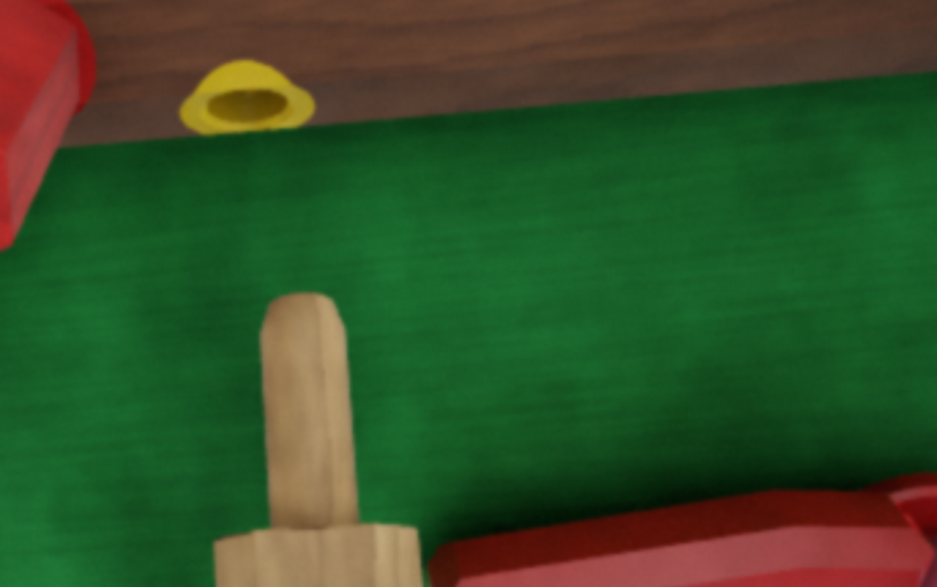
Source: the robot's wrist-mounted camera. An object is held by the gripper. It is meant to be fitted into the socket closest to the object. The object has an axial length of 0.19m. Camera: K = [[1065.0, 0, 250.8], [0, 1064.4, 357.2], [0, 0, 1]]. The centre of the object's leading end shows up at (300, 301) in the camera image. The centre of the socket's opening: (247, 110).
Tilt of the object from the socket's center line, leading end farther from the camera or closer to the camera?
farther
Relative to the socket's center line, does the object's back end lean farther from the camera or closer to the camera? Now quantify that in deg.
4° closer
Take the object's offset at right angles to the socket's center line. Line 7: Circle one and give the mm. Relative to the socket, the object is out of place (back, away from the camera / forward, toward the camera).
Forward, toward the camera, 4.3 mm
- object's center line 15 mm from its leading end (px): (310, 457)
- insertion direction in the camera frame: [-0.05, -0.98, 0.20]
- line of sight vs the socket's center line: 65°
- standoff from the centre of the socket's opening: 21.9 mm
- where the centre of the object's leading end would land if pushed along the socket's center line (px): (287, 89)
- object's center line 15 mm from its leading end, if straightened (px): (310, 458)
